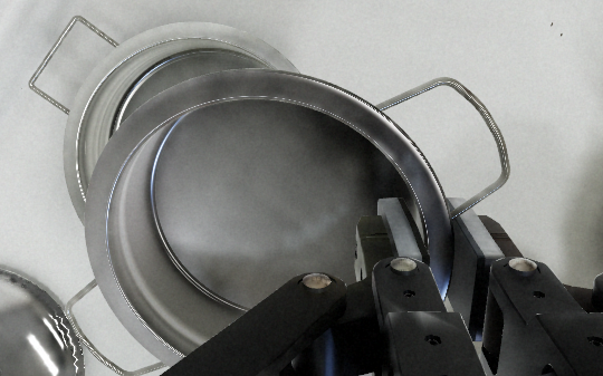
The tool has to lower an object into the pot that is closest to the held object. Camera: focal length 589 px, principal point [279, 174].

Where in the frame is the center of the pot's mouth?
[195, 160]
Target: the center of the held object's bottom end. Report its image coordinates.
[277, 206]
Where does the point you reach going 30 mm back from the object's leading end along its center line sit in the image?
[261, 254]
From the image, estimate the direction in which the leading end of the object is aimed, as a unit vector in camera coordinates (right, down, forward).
[0.14, -0.37, 0.92]
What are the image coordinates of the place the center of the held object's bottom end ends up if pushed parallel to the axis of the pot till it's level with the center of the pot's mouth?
[283, 192]
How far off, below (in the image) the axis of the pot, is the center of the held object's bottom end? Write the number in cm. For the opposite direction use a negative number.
1.1
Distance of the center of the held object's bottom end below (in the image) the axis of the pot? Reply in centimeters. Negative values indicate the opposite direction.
1.1
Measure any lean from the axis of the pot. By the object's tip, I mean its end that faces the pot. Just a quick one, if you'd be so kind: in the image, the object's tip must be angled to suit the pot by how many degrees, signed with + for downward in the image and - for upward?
+15°
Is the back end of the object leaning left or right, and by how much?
Left, 4°
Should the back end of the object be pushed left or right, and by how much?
Right, 4°
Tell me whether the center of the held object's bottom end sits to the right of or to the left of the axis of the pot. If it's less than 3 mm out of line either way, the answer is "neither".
right
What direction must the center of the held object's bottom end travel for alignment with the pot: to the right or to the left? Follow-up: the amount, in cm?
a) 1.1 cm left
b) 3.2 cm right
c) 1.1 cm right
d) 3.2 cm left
d
